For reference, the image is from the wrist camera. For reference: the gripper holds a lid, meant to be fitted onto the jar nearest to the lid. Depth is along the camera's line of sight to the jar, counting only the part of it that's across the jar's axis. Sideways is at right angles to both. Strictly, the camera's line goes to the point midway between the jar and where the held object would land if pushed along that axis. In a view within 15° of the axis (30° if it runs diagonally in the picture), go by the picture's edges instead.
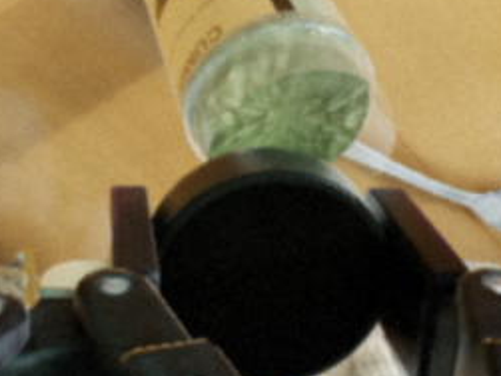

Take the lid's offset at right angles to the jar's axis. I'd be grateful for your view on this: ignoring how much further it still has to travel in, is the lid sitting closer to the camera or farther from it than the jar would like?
farther
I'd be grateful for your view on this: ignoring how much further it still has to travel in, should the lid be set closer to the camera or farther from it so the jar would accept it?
closer
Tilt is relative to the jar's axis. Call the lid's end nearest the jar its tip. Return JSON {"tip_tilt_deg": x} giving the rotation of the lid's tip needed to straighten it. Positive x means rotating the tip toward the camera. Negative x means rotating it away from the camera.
{"tip_tilt_deg": 18}
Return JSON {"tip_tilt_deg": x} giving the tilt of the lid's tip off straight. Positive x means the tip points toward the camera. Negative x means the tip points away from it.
{"tip_tilt_deg": -18}
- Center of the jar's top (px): (285, 117)
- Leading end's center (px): (259, 254)
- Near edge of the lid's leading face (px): (216, 155)
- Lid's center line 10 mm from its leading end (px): (268, 280)
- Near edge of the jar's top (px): (261, 51)
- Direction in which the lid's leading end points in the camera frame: [-0.04, -0.36, 0.93]
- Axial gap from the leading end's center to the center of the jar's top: 29.1 mm
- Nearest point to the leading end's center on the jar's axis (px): (328, 208)
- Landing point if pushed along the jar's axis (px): (225, 160)
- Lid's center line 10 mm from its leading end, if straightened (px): (272, 292)
